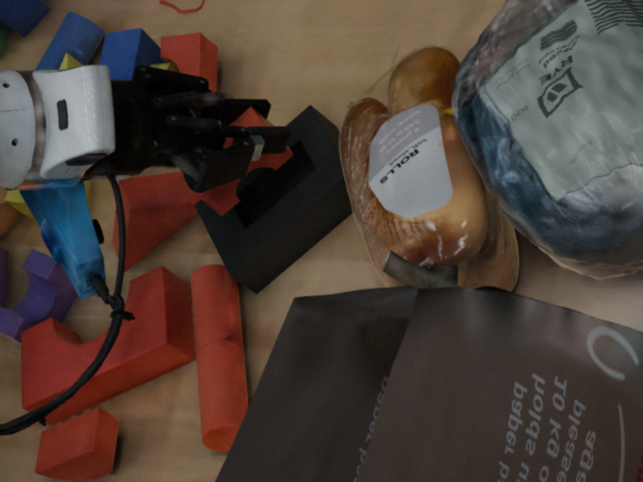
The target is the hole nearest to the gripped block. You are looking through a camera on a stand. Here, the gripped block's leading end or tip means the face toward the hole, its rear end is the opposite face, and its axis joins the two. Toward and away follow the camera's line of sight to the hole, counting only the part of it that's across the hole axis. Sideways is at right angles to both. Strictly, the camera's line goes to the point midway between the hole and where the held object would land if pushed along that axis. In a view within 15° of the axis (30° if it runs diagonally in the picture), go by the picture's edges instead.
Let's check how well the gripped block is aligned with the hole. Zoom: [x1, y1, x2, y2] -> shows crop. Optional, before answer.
[170, 60, 350, 240]
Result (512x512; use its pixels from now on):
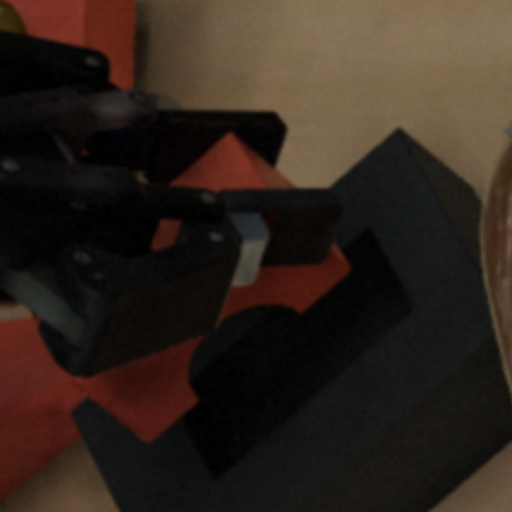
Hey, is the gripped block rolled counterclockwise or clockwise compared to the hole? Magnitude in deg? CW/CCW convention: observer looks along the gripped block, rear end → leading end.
Counterclockwise, 3°
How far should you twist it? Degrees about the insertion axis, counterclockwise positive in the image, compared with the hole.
-3
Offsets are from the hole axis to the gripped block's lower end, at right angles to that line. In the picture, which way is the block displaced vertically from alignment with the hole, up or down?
Down
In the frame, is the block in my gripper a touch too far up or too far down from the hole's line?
down
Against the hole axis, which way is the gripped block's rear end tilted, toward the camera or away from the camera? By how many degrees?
Toward, 4°
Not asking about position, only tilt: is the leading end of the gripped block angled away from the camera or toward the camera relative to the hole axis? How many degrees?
Away, 4°
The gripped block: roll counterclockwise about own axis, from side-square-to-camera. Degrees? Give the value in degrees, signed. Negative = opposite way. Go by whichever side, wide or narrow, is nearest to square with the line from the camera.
-13
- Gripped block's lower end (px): (224, 316)
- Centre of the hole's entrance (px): (291, 353)
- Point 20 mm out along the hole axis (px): (249, 321)
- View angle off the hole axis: 47°
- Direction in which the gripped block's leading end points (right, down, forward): [0.51, 0.43, 0.75]
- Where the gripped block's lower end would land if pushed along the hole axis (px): (284, 363)
